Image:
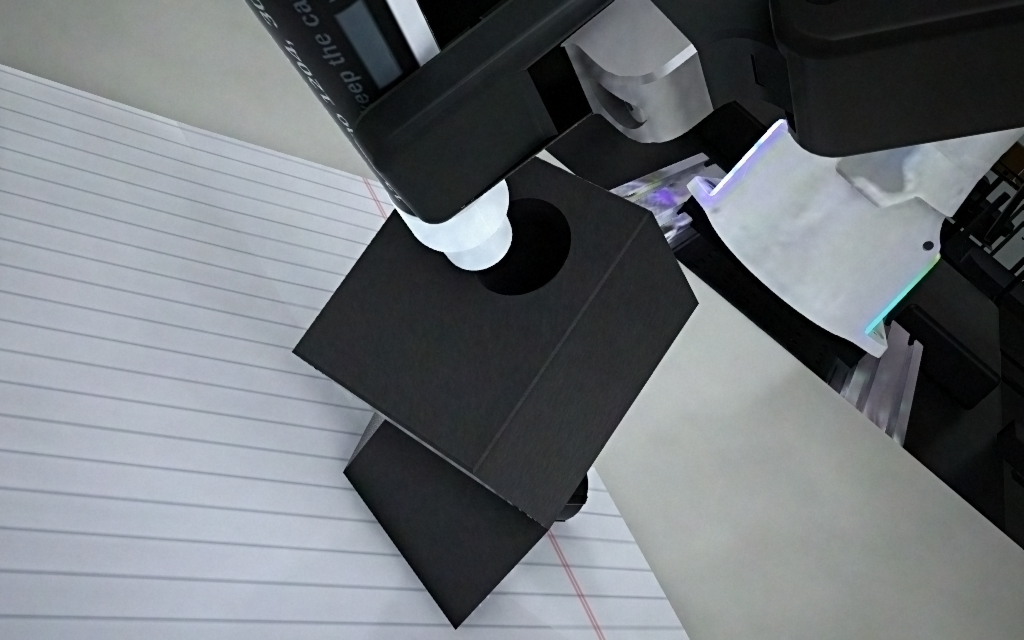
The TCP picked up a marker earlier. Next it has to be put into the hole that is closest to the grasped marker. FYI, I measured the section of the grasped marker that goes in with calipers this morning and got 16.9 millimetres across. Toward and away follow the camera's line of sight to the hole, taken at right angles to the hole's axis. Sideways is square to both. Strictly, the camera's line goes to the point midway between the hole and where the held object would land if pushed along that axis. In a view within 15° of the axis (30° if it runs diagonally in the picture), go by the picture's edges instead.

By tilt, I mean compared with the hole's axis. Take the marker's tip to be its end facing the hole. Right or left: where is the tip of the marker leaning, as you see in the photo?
left
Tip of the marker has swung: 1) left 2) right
1
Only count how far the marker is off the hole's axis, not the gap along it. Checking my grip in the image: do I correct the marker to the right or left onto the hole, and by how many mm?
Right, 4.8 mm
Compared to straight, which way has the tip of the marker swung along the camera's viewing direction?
Away from the camera
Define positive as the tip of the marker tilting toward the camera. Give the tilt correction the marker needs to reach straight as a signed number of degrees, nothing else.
6
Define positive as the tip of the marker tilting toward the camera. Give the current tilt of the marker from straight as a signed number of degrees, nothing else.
-6
